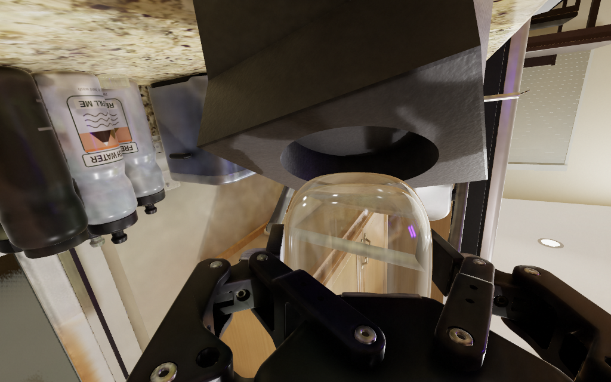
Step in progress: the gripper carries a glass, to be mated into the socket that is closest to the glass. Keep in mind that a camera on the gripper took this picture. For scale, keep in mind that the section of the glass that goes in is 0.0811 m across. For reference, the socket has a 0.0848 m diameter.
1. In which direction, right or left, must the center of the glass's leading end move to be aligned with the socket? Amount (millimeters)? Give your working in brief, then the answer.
Leading end at x=354, y=179, socket at x=355, y=164
Gap along the axis ≈ 4.2 mm
Pushed straight in, it lands at x=354, y=173
Its miss has a component of 1.3 px left
Scale that way ≈ 1.72 px/mm
Offset = 1.3 / 1.72 = 0.8 mm
So: Right, 0.8 mm
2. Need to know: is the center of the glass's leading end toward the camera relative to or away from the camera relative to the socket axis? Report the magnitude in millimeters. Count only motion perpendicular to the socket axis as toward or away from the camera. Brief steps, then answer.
Leading end at x=354, y=179, socket at x=355, y=164
Gap along the axis ≈ 4.2 mm
Pushed straight in, it lands at x=354, y=173
Its miss has a component of 8.1 px away from the camera
Scale that way ≈ 0.61 px/mm
Offset = 8.1 / 0.61 = 13.3 mm
So: Away, 13.3 mm
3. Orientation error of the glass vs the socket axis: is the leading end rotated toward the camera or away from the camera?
Toward
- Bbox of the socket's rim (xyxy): [280, 126, 438, 187]
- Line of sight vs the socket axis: 68°
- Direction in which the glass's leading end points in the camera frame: [0.03, -0.99, 0.14]
